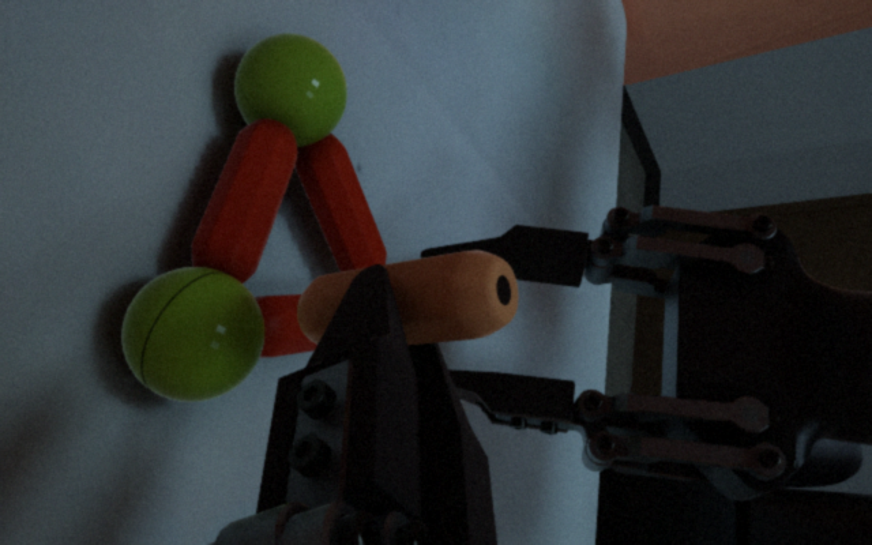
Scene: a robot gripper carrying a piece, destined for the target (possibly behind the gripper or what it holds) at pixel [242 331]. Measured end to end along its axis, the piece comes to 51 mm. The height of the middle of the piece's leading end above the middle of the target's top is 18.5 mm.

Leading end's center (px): (314, 314)
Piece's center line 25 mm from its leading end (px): (399, 303)
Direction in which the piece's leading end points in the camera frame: [-0.84, 0.13, 0.54]
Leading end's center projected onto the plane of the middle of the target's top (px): (259, 317)
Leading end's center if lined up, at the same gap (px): (298, 329)
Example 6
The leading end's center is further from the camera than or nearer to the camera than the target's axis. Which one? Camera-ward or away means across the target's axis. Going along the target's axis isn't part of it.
Further
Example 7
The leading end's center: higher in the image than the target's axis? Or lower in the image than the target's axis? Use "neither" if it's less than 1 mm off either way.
Higher
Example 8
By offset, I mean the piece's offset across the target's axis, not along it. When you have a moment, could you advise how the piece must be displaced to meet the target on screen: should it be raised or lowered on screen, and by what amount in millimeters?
Lowered, 3.3 mm
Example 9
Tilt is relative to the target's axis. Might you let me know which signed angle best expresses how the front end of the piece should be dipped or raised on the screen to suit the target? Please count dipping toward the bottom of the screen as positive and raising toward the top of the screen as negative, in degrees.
-3°
